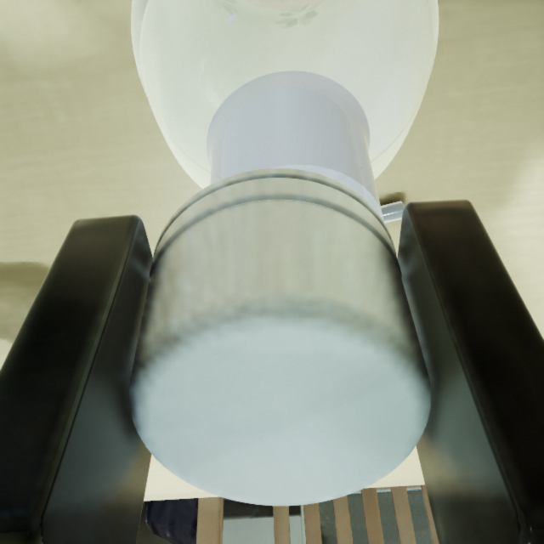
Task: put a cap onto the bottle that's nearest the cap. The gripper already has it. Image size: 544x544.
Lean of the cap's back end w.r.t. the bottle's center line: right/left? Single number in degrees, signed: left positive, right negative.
0

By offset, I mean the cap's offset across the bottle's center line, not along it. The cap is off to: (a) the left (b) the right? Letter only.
a

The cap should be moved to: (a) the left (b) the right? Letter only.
b

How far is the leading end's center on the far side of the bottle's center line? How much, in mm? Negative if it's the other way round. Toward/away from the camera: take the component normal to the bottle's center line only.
-0.4

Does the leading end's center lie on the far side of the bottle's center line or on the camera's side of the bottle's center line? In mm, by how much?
camera's side, 0.4 mm

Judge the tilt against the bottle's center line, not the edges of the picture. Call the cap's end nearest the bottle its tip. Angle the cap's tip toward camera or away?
toward

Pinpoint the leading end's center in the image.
x=273, y=276

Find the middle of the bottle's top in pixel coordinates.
x=296, y=238

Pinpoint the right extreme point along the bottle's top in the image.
x=386, y=235

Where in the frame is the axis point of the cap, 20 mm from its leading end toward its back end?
x=274, y=392

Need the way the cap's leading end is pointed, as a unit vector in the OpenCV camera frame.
[0.00, -0.58, 0.81]

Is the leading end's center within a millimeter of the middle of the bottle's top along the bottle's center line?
no

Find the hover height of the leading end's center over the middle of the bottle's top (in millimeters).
7.5 mm

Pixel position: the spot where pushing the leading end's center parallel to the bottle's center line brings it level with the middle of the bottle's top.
x=272, y=237
